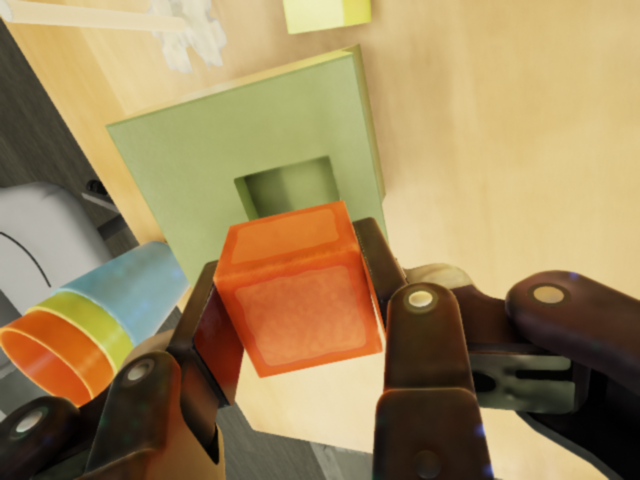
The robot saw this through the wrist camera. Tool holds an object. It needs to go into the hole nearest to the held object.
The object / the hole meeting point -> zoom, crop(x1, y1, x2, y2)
crop(170, 70, 460, 360)
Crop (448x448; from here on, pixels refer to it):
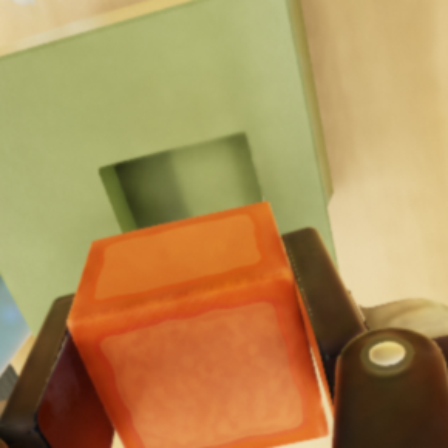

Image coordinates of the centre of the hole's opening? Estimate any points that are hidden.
(192, 217)

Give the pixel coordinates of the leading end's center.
(203, 295)

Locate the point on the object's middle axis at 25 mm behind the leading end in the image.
(206, 370)

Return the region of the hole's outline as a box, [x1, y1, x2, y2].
[96, 127, 279, 295]

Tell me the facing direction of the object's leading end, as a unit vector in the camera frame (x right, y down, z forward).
[-0.07, -0.48, 0.87]

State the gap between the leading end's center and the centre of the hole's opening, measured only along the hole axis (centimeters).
3.42 cm

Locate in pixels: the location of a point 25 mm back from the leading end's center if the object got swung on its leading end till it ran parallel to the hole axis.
(204, 370)

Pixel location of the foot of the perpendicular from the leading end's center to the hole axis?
(192, 283)

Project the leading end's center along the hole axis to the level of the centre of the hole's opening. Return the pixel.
(201, 227)

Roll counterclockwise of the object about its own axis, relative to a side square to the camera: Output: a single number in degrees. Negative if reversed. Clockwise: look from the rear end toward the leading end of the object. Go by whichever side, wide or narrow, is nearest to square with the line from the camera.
13

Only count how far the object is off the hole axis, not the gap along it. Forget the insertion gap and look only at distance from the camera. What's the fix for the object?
Move it toward the camera.

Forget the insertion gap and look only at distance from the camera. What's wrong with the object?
Too far from the camera.

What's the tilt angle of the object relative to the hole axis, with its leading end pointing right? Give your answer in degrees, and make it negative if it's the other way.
-1

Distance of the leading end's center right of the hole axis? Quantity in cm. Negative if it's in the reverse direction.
0.23

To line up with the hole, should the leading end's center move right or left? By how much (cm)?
Left, 0.23 cm

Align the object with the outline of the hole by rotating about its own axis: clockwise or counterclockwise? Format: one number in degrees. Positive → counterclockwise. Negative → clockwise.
1
